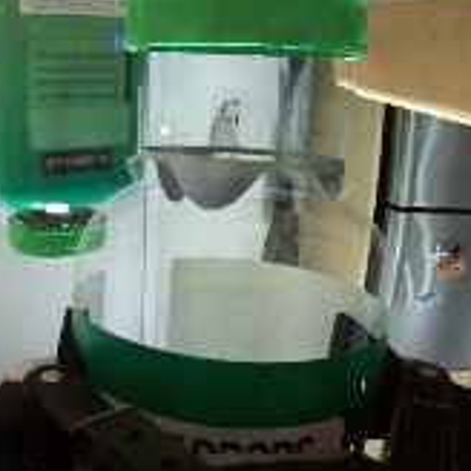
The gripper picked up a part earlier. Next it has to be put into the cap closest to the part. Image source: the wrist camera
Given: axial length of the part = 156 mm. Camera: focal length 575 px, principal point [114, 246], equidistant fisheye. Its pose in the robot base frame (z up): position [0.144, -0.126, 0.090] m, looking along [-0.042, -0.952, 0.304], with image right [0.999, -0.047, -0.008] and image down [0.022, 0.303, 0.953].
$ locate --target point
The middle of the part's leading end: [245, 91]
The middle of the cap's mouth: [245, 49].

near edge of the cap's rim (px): [245, 43]
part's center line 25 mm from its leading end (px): [240, 195]
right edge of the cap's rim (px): [357, 57]
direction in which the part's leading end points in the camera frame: [0.02, -0.97, -0.23]
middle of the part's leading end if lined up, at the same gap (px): [244, 91]
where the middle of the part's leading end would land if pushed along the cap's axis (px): [246, 48]
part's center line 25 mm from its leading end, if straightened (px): [240, 194]

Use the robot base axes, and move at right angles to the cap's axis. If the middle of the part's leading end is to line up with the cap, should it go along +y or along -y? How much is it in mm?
Hard to tell from this view: probably between 14.0 mm -y and 3.0 mm +y. A closer look or another angle would help.

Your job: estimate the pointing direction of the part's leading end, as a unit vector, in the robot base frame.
[0.01, -0.08, -1.00]

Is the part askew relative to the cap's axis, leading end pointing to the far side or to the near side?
far side

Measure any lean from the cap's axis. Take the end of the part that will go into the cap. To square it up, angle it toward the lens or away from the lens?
Toward the lens

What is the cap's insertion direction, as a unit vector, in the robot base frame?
[0.00, 0.00, -1.00]

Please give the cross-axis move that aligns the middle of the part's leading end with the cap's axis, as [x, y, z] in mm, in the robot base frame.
[0.6, -4.8, 0.0]
